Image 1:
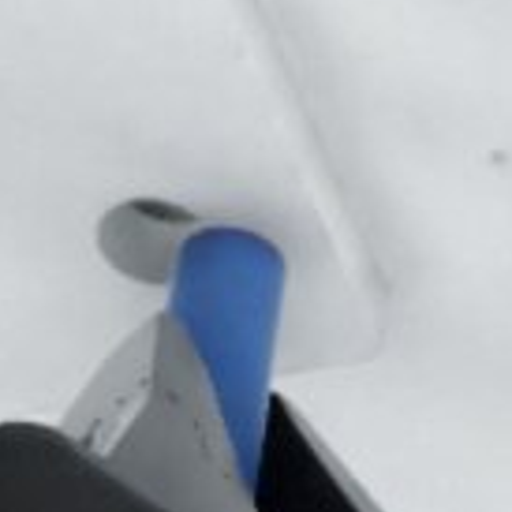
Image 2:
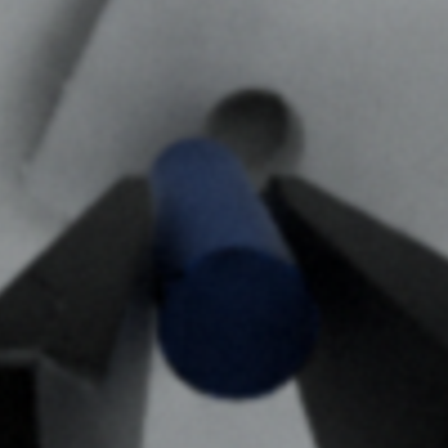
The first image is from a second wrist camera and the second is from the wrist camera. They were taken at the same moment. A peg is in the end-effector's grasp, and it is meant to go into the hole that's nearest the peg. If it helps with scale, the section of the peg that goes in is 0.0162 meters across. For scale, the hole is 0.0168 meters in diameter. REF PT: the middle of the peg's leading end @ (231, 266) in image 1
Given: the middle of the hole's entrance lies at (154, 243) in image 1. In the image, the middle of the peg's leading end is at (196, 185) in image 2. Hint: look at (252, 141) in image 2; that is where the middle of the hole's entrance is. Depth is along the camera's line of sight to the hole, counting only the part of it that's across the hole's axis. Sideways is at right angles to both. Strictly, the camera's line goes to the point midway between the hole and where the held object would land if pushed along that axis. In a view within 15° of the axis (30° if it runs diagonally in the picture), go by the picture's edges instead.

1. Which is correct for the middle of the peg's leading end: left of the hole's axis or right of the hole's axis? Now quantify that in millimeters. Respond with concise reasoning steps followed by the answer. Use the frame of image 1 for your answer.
Leading end at (231, 266), hole at (154, 243)
Gap along the axis ≈ 1.9 mm
Pushed straight in, it lands at (233, 257)
Its miss has a component of 80.1 px right
Scale that way ≈ 7.01 px/mm
Offset = 80.1 / 7.01 = 11.4 mm
So: right, 11.4 mm
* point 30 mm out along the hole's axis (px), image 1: (115, 401)
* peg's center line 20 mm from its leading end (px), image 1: (210, 368)
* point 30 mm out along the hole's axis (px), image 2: (288, 194)
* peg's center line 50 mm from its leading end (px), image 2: (243, 326)
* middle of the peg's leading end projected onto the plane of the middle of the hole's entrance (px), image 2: (195, 181)
